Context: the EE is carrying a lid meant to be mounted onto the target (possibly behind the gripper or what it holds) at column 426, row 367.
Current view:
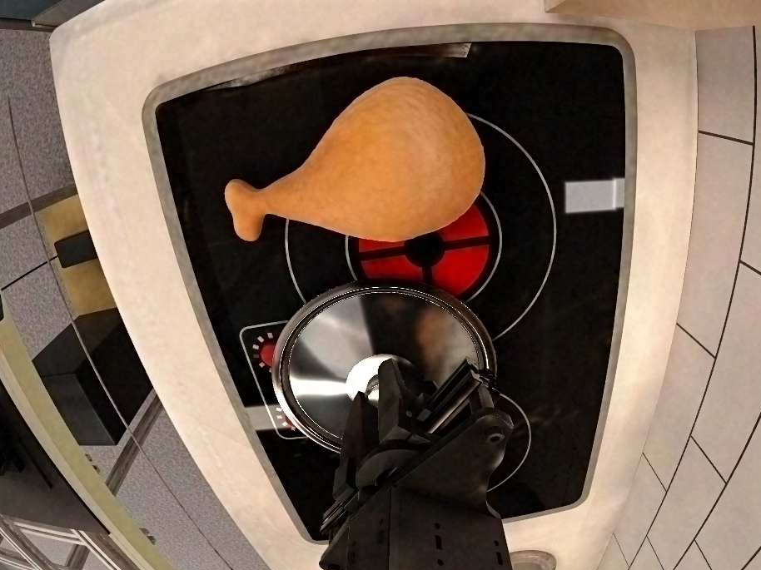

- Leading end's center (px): (384, 378)
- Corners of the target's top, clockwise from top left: (150, 105), (622, 45), (580, 502), (312, 541)
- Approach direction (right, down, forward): [-0.09, -0.47, 0.88]
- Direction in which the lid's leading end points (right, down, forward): [-0.10, -0.48, 0.87]
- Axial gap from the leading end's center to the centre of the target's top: 4.4 mm
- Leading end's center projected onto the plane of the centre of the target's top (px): (384, 373)
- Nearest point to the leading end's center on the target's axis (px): (426, 372)

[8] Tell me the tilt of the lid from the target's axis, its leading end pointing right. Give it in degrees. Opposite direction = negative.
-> -0.7

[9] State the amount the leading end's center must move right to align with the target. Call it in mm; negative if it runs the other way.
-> 18.9

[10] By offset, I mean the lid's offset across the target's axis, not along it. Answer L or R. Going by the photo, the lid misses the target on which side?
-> L

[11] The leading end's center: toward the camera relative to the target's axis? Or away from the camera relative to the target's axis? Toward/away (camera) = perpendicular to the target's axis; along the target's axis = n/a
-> Away

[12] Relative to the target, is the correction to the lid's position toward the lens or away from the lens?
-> Toward the lens
